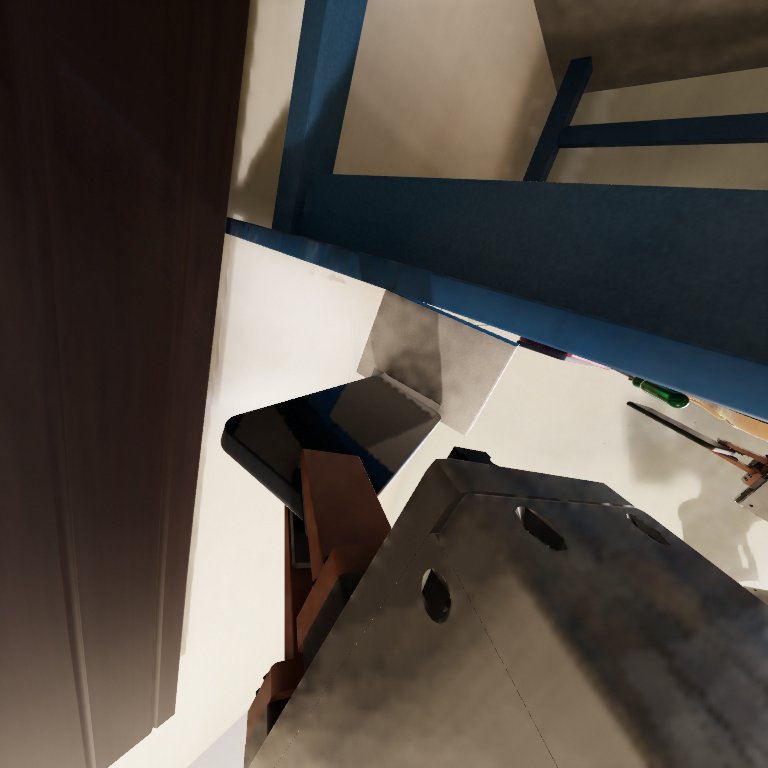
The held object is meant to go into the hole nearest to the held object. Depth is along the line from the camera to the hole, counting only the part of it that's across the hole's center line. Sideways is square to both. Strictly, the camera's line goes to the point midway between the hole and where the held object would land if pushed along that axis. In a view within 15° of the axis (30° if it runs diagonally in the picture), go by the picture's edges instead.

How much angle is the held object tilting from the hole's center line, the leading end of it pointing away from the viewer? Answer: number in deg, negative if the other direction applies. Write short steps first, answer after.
If it were straight, the held object would be seen about 27° from end-on
It's seen about 22° from end-on
Its rear end leans 27 - 22 = 5° toward the viewer, so its leading end points away from the viewer
Final answer: +5
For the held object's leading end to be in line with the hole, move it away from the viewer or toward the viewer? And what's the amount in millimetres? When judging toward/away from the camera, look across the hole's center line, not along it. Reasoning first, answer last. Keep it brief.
Leading end at (407, 398), hole at (404, 389)
Gap along the axis ≈ 2.5 mm
Pushed straight in, it lands at (408, 397)
Its miss has a component of 0.3 px toward the viewer
Scale that way ≈ 0.94 px/mm
Offset = 0.3 / 0.94 = 0.3 mm
Final answer: Away, 0.3 mm
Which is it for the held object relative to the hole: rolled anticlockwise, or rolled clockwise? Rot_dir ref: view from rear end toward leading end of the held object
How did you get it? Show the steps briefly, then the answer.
Across its leading end, its midline runs from (380, 381) to (436, 416)
Matched to the hole, that would run from (379, 383) to (437, 414)
So it's rolled about 3° clockwise
Final answer: Clockwise
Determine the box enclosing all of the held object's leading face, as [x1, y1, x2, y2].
[378, 376, 438, 421]
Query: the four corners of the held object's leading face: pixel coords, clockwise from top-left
(382, 376), (438, 412), (433, 421), (378, 386)
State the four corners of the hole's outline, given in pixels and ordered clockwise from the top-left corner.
(374, 367), (441, 404), (435, 414), (370, 376)
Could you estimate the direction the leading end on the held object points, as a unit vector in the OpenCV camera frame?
[0.40, -0.15, 0.90]
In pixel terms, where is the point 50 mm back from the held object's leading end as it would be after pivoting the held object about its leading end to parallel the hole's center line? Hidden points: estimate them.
(382, 412)
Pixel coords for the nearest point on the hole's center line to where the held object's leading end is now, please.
(402, 390)
